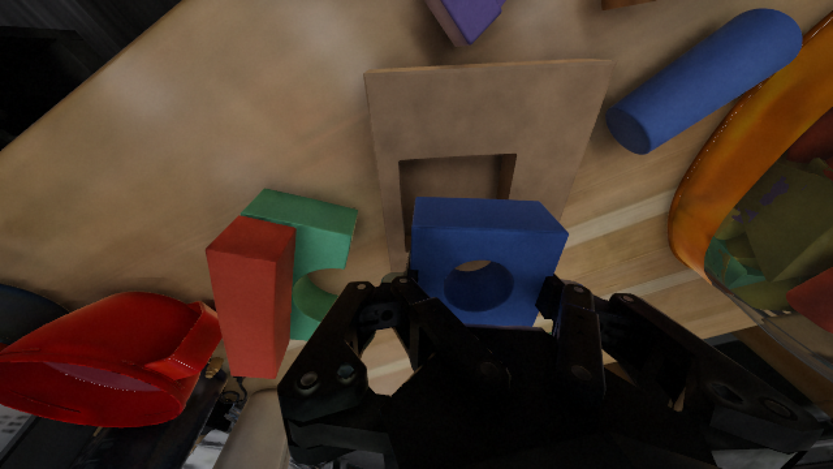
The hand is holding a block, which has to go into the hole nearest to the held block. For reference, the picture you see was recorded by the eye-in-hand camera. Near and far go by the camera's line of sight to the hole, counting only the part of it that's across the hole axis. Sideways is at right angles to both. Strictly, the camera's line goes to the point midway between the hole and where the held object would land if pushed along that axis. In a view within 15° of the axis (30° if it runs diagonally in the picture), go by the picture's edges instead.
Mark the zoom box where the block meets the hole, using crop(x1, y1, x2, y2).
crop(370, 80, 610, 320)
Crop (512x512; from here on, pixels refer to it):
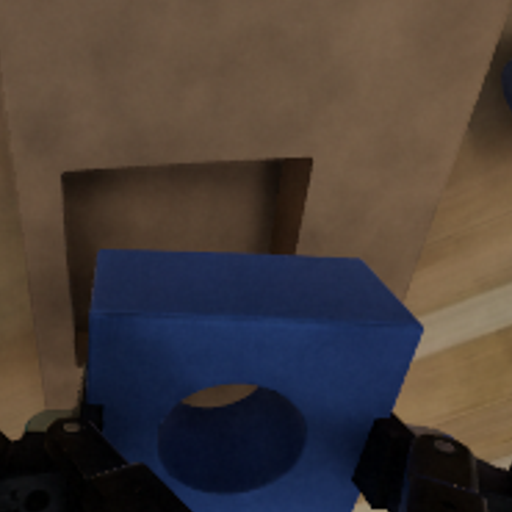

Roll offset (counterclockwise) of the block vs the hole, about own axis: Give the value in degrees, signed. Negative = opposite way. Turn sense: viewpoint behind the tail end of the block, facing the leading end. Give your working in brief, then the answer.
Across its leading end, its midline runs from [94, 356] to [331, 365]
Matched to the hole, that would run from [94, 362] to [332, 359]
So it's rolled about 3° clockwise
=> -3

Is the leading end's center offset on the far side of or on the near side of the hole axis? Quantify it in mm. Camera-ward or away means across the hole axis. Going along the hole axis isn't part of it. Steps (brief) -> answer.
Leading end at [212, 361], hole at [181, 275]
Gap along the axis ≈ 25.8 mm
Pushed straight in, it lands at [195, 315]
Its miss has a component of 42.5 px to the far side
Scale that way ≈ 2.33 px/mm
Offset = 42.5 / 2.33 = 18.2 mm
=> far side, 18.2 mm

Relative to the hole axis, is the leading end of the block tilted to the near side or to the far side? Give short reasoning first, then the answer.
Leading end at [212, 361]
30 mm back along its center line: [227, 424]
If it were straight, that would be at [237, 430]
The difference has a component of 8.6 px to the near side
At about 2.44 px/mm, that's 8.6 / 2.44 = 3.5 mm
Its tail end leans asin(3.5 / 30) = 7° that way, so its leading end points to the far side
=> far side

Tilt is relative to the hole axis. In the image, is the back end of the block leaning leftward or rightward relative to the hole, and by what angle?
Leftward, 4°

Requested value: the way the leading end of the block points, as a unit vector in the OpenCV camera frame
[0.04, -0.52, 0.85]

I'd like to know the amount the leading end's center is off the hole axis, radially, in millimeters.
18.2 mm
